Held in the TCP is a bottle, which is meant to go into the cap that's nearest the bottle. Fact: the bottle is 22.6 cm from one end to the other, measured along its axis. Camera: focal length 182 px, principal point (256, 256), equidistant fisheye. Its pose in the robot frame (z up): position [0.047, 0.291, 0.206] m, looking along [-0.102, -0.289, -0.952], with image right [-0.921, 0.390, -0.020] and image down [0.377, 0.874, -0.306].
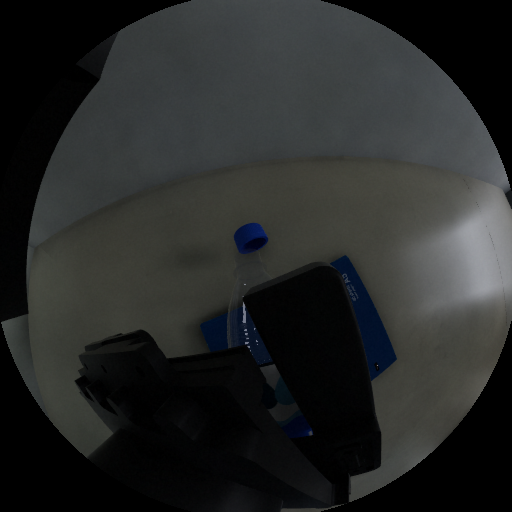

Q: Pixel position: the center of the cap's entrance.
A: (253, 245)

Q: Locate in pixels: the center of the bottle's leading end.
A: (246, 256)

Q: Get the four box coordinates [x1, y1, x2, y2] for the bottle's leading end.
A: [233, 248, 259, 263]

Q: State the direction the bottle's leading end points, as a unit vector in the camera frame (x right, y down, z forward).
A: [-0.22, -0.81, 0.55]

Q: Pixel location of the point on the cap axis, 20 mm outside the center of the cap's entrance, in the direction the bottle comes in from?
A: (261, 263)

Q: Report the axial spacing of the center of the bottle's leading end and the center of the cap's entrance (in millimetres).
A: 7.2

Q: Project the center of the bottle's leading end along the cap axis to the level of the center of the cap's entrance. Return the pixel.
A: (244, 250)

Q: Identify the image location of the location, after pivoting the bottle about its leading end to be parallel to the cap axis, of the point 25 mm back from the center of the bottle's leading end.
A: (256, 279)

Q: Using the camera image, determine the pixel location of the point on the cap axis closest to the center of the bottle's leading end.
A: (256, 251)

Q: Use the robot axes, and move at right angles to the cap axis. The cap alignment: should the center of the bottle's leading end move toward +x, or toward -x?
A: -x

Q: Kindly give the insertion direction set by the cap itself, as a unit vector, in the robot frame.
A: [0.00, -1.00, -0.06]

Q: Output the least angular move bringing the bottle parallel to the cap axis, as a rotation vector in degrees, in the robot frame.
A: [-12, -1, 9]

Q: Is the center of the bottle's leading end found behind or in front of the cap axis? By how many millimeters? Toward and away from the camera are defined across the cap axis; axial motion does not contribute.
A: Unclear from this view: probably between 2.0 mm in front and 9.0 mm behind. I'd look again from closer, or from another side.

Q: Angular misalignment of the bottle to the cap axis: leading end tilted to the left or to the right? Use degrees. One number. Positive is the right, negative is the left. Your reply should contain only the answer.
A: 8

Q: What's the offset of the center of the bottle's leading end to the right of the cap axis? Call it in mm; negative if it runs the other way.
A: -10.5

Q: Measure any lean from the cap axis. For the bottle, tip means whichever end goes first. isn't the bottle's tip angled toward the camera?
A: no

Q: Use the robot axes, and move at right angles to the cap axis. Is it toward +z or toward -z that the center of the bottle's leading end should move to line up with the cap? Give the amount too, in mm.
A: Unclear from this view: probably between 1.0 mm -z and 9.0 mm +z. I'd look again from closer, or from another side.
